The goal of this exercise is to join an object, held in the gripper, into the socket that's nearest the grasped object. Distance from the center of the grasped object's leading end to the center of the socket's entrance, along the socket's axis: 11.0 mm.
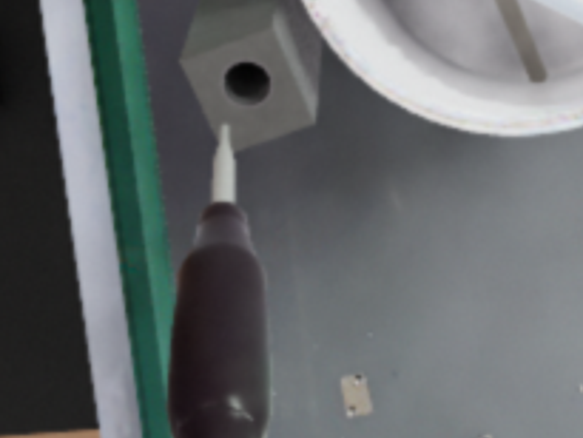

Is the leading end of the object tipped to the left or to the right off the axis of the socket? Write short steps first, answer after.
Leading end at (224, 125)
50 mm back along its center line: (222, 273)
If it were straight, that would be at (190, 275)
The difference has a component of 30.6 px to the right
At about 7.31 px/mm, that's 30.6 / 7.31 = 4.2 mm
Its rear end leans asin(4.2 / 50) = 5° that way, so its leading end points to the left
=> left

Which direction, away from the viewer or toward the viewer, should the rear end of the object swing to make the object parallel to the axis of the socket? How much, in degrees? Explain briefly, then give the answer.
If it were straight, the object would be seen about 25° from end-on
It's seen about 24° from end-on
Its rear end leans 25 - 24 = 1° toward the viewer, so its leading end points away from the viewer
=> away, 1°

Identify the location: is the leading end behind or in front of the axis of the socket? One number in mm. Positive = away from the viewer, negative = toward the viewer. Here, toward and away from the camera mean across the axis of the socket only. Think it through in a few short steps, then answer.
Leading end at (224, 125), socket at (246, 84)
Gap along the axis ≈ 11.0 mm
Pushed straight in, it lands at (230, 99)
Its miss has a component of 18.5 px away from the viewer
Scale that way ≈ 5.18 px/mm
Offset = 18.5 / 5.18 = 3.6 mm
=> +3.6

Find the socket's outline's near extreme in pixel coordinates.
(251, 62)

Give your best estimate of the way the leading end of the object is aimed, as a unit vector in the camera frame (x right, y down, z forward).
[-0.06, -0.45, 0.89]

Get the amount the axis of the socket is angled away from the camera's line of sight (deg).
23°

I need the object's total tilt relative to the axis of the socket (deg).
5°
